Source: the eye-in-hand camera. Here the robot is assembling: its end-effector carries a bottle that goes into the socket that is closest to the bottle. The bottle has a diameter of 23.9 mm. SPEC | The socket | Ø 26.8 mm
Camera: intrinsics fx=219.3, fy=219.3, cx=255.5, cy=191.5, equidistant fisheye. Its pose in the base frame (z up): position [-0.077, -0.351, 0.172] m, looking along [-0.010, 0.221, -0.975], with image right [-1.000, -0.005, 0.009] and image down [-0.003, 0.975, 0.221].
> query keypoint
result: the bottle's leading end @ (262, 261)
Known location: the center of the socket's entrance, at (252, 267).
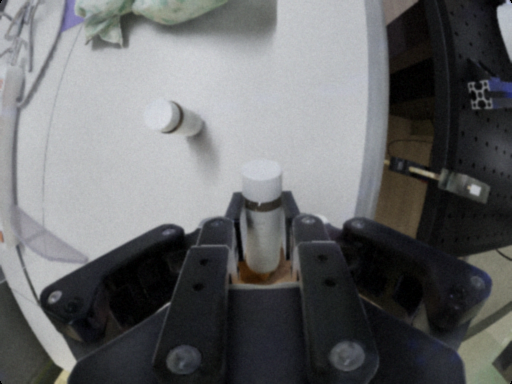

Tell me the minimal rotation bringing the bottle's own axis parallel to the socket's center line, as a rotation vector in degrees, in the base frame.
[-4, -1, -2]
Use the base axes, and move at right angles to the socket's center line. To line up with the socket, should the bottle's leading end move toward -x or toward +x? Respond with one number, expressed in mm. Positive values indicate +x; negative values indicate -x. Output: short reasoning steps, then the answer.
Move to the right ≈ -7.4 mm, along [-1.00, 0.02, 0.03]
Move away from the viewer ≈ -3.9 mm, along [-0.03, -0.45, -0.89]
x: -7.4 × -1.0 + -3.9 × -0.03 = 7.5 mm
Final answer: 7.5
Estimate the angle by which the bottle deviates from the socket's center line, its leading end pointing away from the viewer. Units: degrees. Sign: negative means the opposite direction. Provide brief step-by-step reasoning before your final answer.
Leading end at (262, 261)
50 mm back along its center line: (262, 210)
If it were straight, that would be at (265, 214)
The difference has a component of 4.3 px away from the viewer
At about 1.25 px/mm, that's 4.3 / 1.25 = 3.4 mm
Its back end leans asin(3.4 / 50) = 4° that way, so its leading end points toward the viewer
Final answer: -4
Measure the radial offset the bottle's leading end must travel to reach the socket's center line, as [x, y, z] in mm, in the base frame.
[7.6, 1.7, 3.2]
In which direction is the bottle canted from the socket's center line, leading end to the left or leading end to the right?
Right
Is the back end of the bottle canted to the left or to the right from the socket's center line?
Left
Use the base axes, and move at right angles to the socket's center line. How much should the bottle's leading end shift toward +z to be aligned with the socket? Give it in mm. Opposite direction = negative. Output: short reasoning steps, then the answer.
Move to the right ≈ -7.4 mm, along [-1.00, 0.02, 0.03]
Move away from the viewer ≈ -3.9 mm, along [-0.03, -0.45, -0.89]
z: -7.4 × 0.03 + -3.9 × -0.89 = 3.2 mm
Final answer: 3.2
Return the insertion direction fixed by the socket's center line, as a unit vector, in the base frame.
[0.00, 0.89, -0.45]
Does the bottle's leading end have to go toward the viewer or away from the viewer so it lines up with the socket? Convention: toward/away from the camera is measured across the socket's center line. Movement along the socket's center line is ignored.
Toward
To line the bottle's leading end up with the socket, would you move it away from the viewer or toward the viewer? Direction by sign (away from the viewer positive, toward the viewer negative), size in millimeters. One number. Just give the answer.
-3.9
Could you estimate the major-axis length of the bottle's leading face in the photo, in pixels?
32
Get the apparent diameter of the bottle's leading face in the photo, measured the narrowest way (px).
25
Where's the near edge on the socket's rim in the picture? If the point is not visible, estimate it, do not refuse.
(251, 283)
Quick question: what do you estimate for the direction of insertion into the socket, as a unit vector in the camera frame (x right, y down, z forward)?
[-0.01, 0.77, 0.64]
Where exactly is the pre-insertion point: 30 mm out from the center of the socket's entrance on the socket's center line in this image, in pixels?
(252, 243)
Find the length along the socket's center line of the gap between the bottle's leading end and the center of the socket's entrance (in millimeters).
2.0
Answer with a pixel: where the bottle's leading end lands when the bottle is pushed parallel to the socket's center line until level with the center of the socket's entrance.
(262, 263)
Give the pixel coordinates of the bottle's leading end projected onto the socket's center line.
(252, 266)
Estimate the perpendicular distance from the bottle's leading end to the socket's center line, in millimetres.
8.4
